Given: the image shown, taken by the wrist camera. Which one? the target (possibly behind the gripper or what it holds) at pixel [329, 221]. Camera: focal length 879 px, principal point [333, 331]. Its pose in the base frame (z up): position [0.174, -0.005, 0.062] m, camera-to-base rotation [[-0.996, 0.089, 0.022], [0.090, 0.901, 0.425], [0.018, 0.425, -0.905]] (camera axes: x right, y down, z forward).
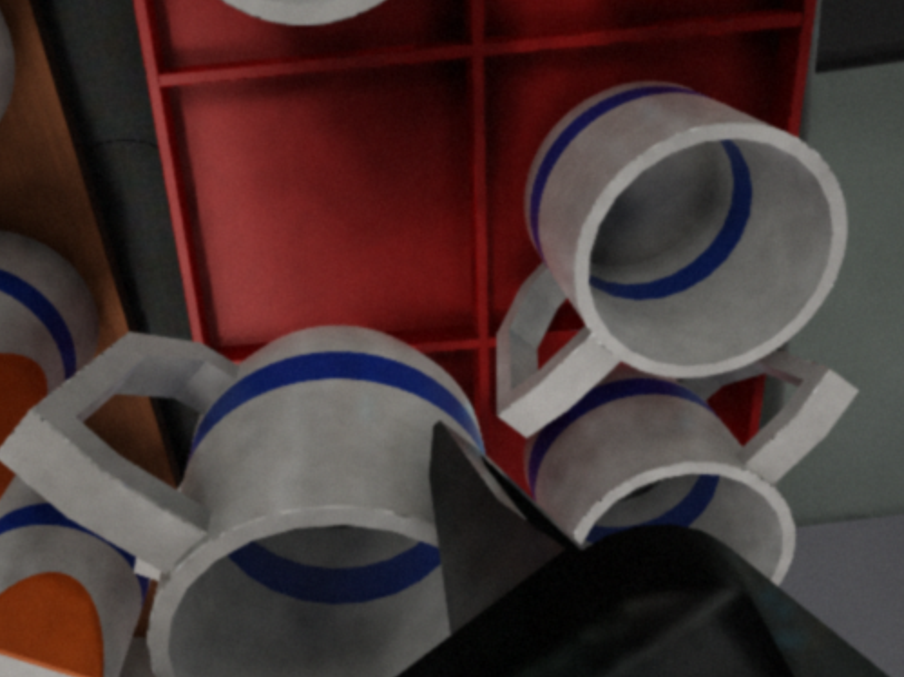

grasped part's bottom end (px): [337, 427]
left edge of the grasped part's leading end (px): [218, 431]
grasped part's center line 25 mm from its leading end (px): [337, 507]
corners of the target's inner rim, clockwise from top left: [159, 86], [473, 56], [479, 339], [206, 363]
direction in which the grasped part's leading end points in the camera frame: [0.00, -0.48, 0.88]
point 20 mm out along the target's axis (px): [331, 247]
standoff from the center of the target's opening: 62 mm
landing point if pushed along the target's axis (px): [332, 306]
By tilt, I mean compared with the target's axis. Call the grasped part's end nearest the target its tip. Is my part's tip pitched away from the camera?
No.
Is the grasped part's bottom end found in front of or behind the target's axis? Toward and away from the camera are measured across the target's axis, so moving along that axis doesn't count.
behind
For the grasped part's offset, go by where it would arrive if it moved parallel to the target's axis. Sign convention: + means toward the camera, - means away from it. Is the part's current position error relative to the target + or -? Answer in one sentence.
The error is -.
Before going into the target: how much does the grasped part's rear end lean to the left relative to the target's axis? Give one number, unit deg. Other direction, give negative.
+1
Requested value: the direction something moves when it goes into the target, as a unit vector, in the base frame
[0.00, 0.00, -1.00]
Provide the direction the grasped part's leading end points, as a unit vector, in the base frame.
[-0.03, -0.06, -1.00]
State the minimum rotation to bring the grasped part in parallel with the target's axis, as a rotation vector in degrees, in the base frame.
[3, -2, 0]
